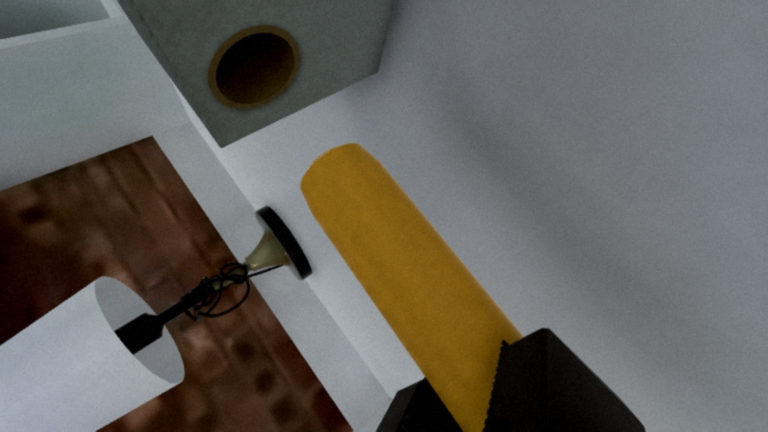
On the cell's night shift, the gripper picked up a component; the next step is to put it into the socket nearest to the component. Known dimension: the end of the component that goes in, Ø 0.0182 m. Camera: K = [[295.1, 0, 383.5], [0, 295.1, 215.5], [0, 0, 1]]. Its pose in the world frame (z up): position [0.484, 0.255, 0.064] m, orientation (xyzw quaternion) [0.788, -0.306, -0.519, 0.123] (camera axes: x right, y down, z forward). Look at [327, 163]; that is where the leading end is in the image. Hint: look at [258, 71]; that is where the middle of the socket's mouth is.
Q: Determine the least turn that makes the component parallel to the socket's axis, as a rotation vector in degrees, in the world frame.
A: [2, 0, -3]
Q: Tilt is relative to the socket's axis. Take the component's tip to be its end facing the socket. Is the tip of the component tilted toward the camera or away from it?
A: away
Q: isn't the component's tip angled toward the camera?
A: no
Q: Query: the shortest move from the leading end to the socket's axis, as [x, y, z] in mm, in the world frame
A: [-2.8, 0.0, -1.3]
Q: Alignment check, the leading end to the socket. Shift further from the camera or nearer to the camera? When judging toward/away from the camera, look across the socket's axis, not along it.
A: further
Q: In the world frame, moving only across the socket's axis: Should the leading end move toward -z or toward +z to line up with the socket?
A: -z
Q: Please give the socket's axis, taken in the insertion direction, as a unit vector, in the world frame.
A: [0.00, 1.00, 0.00]
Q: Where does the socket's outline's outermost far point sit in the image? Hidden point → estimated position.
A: [275, 93]
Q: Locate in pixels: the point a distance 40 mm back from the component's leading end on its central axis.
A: [446, 319]
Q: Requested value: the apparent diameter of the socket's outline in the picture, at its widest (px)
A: 84 px
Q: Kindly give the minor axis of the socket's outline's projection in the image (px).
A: 64 px
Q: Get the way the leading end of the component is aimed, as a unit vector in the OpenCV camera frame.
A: [-0.60, -0.78, 0.19]
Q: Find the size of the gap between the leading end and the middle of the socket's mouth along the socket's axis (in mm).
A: 29.8 mm
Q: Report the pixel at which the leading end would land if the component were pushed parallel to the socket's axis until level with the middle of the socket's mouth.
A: [251, 63]
